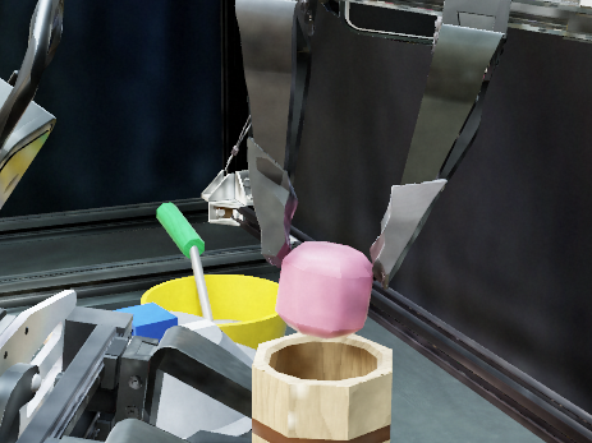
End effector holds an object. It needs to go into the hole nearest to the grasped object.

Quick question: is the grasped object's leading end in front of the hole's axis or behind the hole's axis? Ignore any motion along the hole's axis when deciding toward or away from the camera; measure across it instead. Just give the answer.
Behind

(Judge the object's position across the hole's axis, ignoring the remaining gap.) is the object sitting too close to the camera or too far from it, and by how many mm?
too far from the camera, 2.5 mm

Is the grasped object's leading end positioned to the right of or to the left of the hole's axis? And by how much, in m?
Left, 0.0016 m

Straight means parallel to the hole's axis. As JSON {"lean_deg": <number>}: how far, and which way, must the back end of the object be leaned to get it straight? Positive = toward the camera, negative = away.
{"lean_deg": 2.9}

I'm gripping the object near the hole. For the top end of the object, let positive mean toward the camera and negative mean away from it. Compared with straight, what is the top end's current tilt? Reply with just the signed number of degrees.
-2.9

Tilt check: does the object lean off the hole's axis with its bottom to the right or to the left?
Left

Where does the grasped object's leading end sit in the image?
(319, 328)

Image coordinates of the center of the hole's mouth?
(323, 357)

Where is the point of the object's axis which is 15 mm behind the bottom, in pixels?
(326, 281)

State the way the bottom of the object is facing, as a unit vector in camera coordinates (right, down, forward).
[-0.15, 0.97, 0.18]

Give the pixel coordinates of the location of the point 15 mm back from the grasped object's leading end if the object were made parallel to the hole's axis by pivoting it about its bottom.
(319, 281)

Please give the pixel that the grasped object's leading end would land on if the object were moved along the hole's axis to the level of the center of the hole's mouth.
(318, 354)

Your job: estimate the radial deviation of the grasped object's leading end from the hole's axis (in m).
0.0029 m
